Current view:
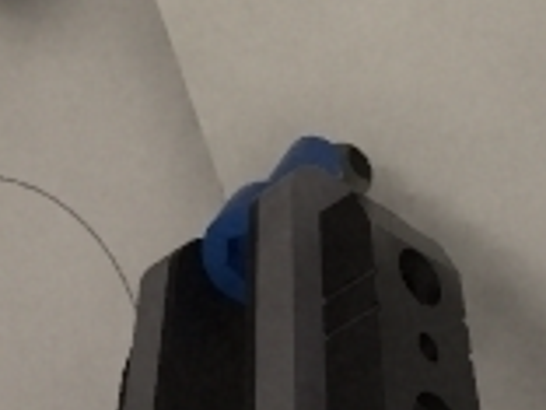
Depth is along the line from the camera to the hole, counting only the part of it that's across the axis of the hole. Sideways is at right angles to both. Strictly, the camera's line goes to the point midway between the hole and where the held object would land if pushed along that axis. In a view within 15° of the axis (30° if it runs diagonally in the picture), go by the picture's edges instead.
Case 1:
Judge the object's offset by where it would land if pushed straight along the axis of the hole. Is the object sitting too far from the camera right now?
No

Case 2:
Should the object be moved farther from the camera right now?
Yes

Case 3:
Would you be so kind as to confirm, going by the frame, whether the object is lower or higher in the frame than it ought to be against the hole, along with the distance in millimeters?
Higher, 3.4 mm

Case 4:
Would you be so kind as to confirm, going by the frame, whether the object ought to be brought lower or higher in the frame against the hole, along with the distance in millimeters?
Lower, 3.4 mm
